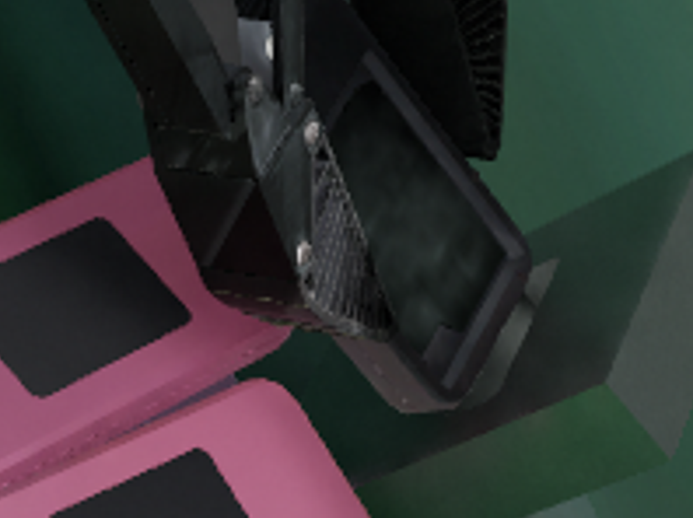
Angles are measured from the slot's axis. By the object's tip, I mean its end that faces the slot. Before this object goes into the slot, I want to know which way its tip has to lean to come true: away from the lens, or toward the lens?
Toward the lens
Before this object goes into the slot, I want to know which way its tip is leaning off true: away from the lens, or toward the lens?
Away from the lens
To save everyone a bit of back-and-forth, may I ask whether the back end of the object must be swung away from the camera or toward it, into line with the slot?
Away
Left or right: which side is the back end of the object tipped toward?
Right
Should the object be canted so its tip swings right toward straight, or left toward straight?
Right
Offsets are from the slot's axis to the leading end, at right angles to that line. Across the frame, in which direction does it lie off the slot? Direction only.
left
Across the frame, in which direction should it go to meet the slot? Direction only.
right
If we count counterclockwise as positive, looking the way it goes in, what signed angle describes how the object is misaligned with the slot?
-12°
